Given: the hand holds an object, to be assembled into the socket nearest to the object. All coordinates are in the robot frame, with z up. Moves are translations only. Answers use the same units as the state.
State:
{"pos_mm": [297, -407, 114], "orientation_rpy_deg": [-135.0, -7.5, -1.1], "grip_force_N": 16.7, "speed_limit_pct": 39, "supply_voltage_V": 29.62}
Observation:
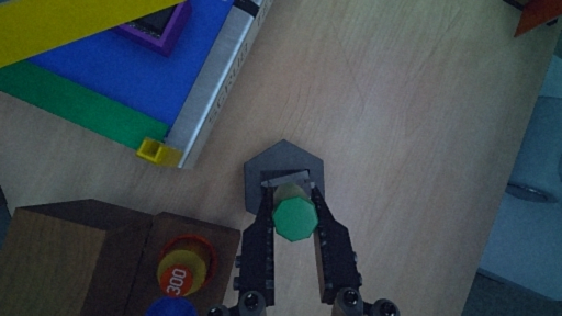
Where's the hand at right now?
[297, -407, 114]
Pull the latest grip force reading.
16.7 N
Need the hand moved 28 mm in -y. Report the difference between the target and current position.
[0, -28, 0]
